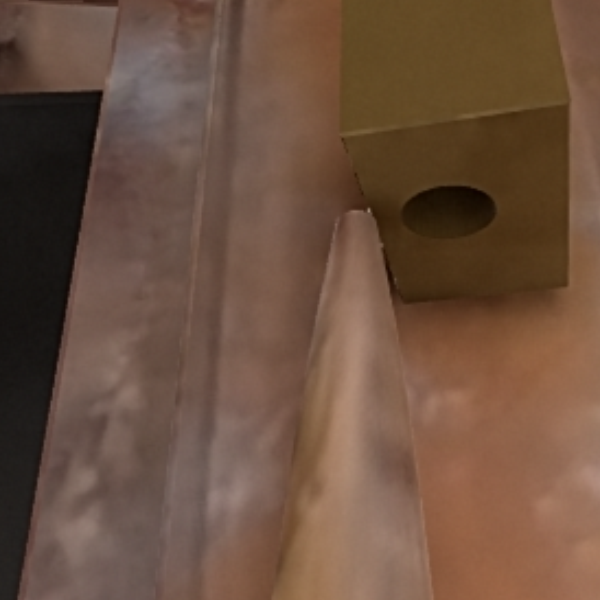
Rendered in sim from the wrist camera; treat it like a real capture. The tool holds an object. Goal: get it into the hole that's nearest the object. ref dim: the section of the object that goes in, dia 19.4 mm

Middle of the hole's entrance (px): x=448, y=213
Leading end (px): x=356, y=214
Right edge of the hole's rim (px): x=496, y=211
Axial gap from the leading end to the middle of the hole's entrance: 1.1 mm
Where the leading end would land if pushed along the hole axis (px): x=356, y=210
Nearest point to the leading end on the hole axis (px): x=448, y=217
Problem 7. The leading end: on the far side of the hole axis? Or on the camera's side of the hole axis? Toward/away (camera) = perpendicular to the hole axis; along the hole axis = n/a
Camera's side
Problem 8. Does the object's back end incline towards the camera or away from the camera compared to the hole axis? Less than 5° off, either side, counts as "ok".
ok
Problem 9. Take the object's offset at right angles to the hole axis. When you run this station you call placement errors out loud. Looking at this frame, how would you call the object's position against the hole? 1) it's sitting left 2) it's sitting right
1
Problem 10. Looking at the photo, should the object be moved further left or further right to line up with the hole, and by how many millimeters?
Further right, 19.8 mm
